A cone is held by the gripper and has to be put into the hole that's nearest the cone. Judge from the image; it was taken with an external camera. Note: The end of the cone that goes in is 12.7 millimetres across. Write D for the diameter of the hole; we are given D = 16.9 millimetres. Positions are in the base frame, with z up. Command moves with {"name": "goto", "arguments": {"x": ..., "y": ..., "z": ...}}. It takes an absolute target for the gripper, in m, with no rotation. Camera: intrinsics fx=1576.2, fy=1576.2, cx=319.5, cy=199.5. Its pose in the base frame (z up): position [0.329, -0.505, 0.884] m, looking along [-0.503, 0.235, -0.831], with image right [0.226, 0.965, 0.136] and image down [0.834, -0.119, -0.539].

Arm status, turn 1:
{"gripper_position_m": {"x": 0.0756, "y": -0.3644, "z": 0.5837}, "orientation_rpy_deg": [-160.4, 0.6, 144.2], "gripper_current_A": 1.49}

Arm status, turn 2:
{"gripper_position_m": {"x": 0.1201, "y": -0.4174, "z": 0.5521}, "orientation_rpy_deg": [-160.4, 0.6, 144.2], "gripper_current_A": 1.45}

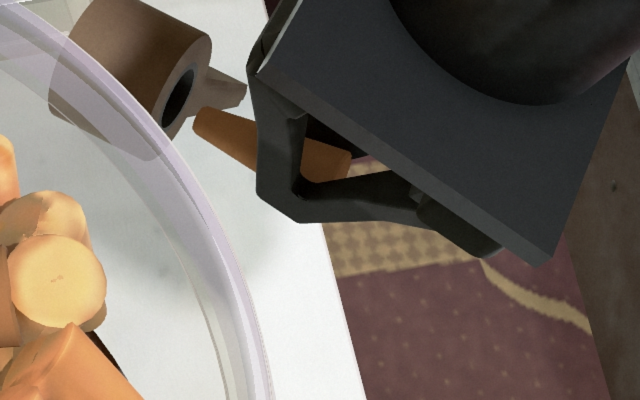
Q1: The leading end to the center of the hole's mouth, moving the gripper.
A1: {"name": "goto", "arguments": {"x": 0.1102, "y": -0.4204, "z": 0.5475}}
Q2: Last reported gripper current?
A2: 1.45 A
